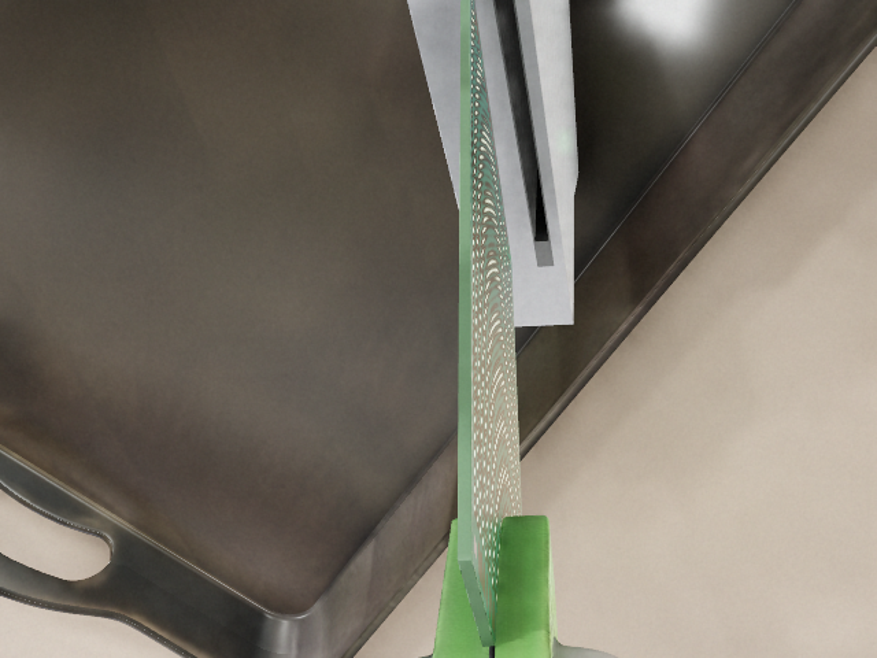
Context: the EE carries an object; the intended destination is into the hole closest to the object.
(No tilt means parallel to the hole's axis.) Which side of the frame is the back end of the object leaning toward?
Right

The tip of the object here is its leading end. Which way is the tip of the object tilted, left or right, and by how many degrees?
Left, 4 degrees

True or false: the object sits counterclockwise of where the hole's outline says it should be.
False.

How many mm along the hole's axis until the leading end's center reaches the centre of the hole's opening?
5 mm

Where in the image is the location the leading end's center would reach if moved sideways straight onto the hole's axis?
[521, 133]

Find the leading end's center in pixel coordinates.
[489, 133]

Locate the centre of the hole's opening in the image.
[522, 117]

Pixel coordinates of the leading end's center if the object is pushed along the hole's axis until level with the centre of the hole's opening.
[491, 117]

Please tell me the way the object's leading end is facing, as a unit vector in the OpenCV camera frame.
[0.02, -0.76, 0.64]

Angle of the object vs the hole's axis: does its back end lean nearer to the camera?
yes

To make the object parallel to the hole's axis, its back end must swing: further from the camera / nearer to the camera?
further
